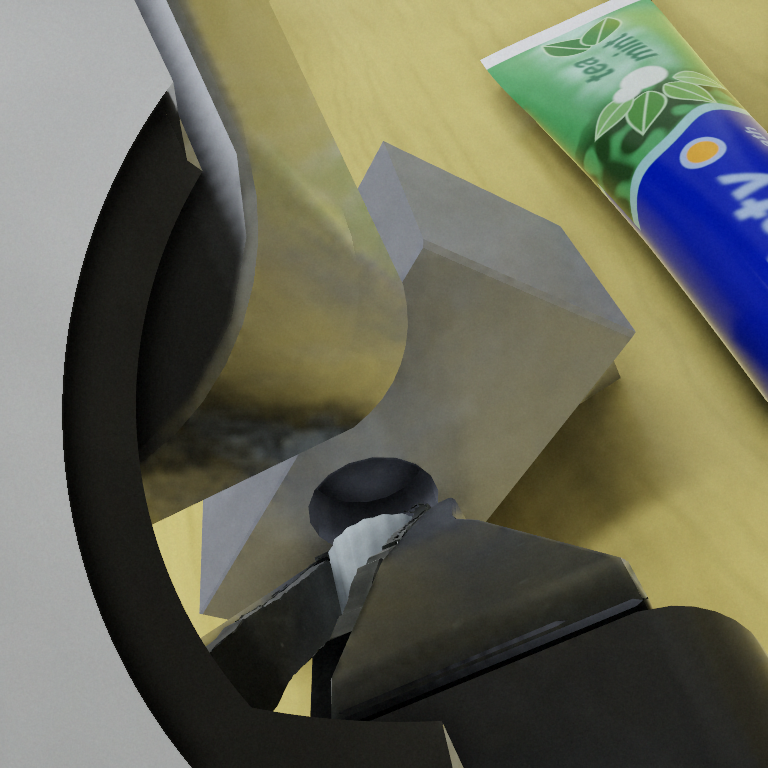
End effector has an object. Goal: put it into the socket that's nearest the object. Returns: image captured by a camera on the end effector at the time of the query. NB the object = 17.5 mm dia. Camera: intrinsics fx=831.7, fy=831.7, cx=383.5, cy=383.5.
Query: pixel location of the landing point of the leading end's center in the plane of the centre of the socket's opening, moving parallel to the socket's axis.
(379, 526)

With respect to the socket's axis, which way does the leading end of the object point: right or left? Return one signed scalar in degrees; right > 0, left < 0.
-1

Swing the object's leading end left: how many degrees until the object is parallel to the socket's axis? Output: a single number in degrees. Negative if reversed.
-1

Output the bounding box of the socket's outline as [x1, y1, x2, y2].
[309, 457, 438, 551]

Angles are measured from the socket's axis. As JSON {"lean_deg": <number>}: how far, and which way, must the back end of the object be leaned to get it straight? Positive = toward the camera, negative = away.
{"lean_deg": 5}

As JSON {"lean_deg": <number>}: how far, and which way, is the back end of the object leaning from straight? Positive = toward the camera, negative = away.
{"lean_deg": -5}

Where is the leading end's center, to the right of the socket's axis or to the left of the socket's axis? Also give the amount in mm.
Right, 0.1 mm

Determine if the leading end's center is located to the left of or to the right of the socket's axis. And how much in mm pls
Right, 0.1 mm

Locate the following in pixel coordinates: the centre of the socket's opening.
(374, 506)

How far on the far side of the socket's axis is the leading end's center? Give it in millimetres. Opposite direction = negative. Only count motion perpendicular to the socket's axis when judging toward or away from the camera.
+4.6

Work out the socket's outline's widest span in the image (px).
130 px

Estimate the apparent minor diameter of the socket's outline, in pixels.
92 px

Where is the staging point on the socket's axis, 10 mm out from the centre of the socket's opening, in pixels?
(383, 554)

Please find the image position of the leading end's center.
(383, 547)

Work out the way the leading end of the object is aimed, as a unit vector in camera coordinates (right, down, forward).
[-0.17, -0.66, 0.73]
